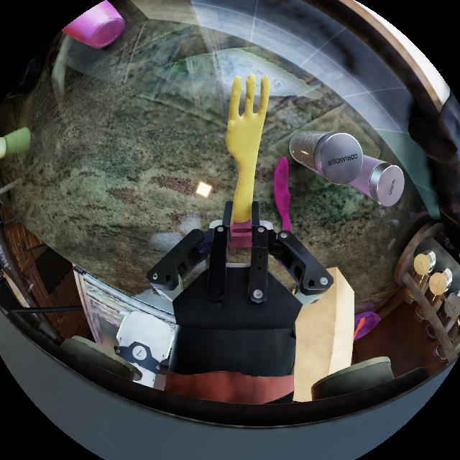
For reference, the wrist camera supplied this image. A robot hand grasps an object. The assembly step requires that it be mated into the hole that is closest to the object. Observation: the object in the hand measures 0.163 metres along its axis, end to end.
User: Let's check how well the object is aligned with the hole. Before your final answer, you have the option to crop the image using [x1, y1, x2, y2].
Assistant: [180, 170, 280, 270]
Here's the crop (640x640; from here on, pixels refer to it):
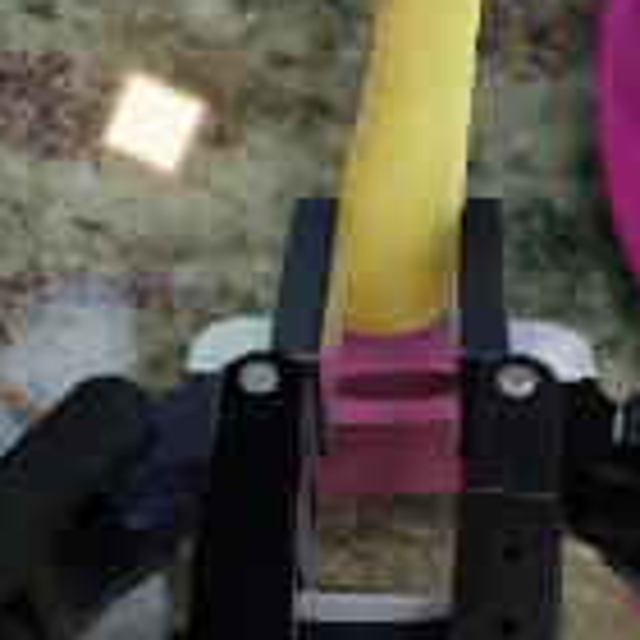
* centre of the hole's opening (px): [398, 385]
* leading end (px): [383, 330]
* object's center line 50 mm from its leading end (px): [396, 173]
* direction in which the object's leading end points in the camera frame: [0.01, 0.42, 0.91]
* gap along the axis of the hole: 0.9 mm
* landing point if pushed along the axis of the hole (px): [383, 333]

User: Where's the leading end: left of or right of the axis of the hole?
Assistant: left

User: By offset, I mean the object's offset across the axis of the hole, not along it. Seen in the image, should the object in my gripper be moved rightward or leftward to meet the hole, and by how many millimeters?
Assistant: Rightward, 3.9 mm

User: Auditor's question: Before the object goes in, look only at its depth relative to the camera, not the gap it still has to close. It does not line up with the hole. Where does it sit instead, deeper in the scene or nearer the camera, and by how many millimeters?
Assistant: Deeper in the scene, 10.4 mm

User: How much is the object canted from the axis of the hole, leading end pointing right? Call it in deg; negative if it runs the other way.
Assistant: 1

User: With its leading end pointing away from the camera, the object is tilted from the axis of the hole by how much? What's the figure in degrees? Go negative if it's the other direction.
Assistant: 2

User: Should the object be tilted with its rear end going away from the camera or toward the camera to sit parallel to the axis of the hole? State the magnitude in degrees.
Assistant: away, 2°
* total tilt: 2°
